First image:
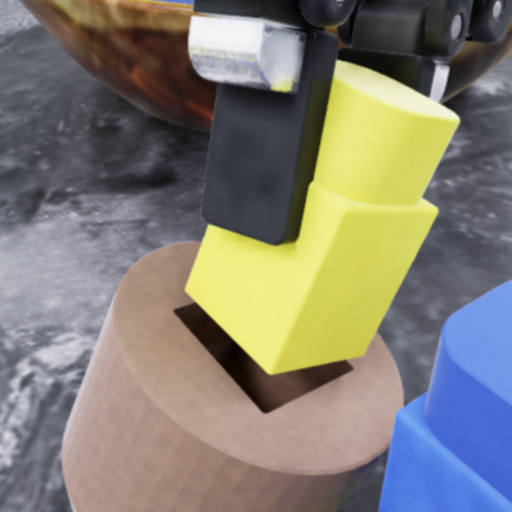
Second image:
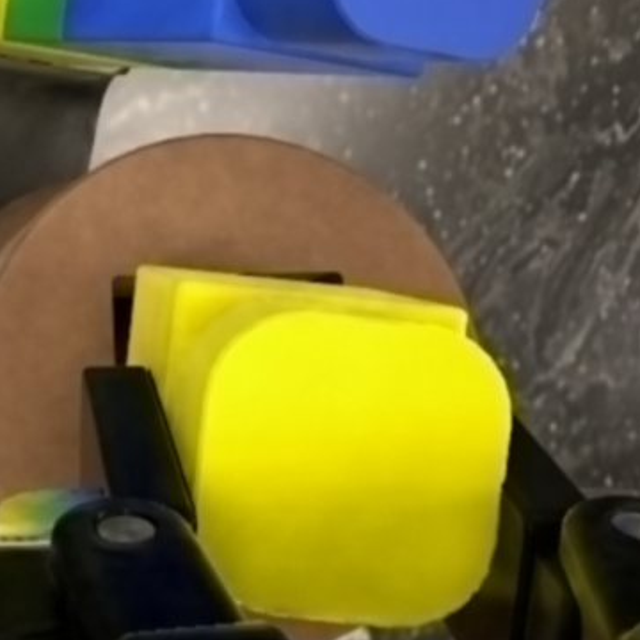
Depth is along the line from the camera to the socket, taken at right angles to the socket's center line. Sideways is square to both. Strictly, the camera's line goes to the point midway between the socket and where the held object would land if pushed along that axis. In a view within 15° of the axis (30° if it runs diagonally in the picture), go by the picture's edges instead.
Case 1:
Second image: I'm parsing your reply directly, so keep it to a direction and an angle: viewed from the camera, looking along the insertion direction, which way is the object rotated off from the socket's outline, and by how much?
clockwise 7.1°
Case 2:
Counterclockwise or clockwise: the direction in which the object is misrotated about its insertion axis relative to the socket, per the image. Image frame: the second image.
clockwise
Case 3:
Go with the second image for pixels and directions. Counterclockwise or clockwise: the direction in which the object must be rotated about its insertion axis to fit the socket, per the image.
counterclockwise
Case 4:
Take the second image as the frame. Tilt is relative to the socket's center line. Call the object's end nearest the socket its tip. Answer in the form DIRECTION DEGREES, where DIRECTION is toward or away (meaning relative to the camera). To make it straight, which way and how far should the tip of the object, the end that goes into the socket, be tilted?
toward 6.8
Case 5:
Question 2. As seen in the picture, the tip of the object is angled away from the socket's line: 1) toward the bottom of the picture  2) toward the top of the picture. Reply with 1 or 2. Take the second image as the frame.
2
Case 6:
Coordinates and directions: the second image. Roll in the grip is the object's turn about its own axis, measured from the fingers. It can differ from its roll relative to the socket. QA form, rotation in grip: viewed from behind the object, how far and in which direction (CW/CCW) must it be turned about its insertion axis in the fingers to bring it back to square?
6.0° CCW
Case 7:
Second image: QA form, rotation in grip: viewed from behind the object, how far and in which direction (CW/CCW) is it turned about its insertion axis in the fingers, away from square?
6.0° CW
